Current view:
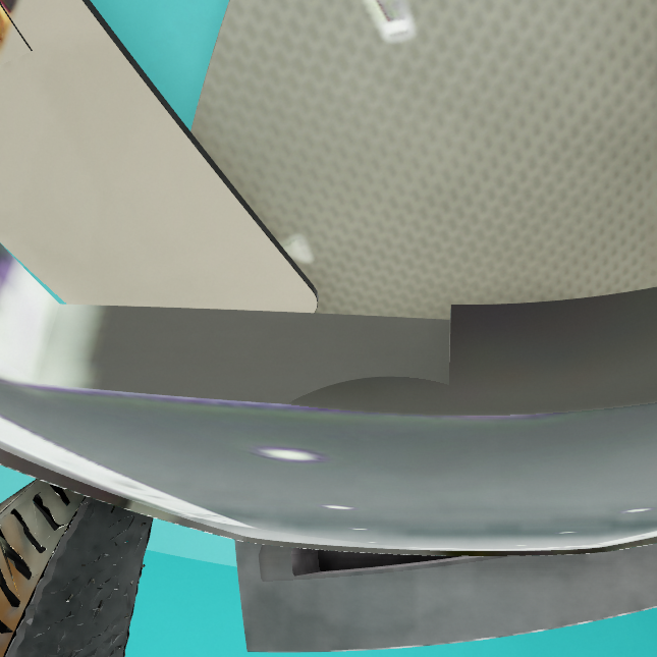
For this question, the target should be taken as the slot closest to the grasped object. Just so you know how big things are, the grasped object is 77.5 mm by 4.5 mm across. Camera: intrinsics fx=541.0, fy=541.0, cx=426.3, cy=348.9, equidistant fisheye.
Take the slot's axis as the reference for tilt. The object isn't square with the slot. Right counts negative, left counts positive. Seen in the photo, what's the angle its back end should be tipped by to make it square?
13°
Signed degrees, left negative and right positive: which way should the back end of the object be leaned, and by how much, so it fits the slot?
-13°
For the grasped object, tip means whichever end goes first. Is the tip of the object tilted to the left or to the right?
The tip is tilted to the left.
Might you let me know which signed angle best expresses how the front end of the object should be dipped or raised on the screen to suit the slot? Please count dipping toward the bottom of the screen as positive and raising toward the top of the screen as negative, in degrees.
-5°
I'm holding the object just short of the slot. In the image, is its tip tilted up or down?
Down
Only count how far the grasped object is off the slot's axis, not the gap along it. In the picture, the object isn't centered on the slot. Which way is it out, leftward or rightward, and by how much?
Leftward, 1.7 mm
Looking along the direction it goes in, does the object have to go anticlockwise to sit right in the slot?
Yes
